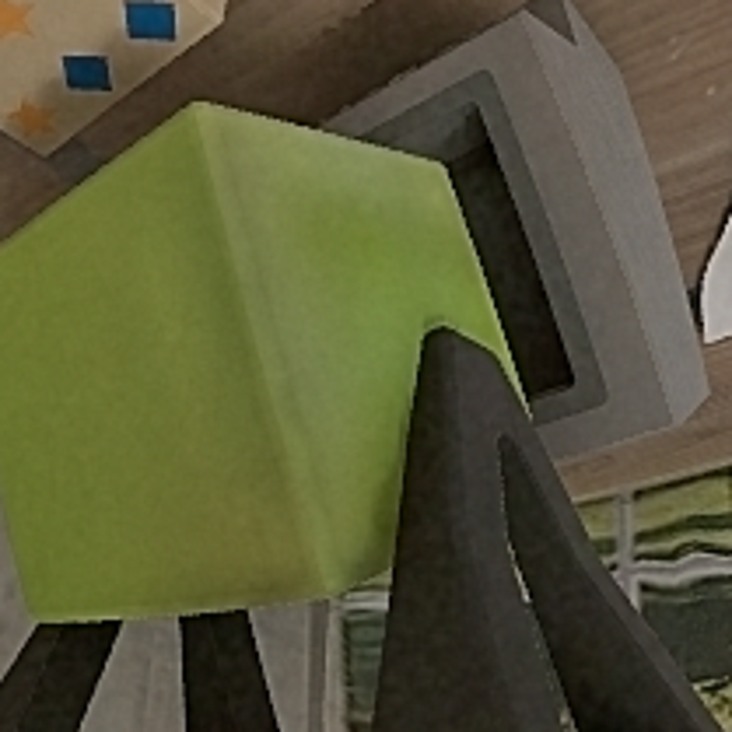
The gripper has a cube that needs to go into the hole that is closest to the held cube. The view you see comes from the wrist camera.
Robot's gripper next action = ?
Shift the cube 13.3 mm toward the top of the picture and 3.9 mm further from the camera. Then slide it straight in.

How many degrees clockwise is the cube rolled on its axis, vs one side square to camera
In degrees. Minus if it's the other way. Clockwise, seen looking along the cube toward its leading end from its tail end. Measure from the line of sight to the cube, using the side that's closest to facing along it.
-10
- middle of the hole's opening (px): (395, 293)
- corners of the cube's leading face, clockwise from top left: (209, 282), (445, 160), (553, 479), (281, 545)
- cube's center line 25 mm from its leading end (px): (264, 384)
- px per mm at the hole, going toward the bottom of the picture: 5.0
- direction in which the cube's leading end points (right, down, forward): [0.62, 0.10, 0.78]
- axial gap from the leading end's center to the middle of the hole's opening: 22.5 mm
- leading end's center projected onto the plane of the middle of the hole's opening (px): (421, 357)
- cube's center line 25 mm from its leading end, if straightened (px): (265, 389)
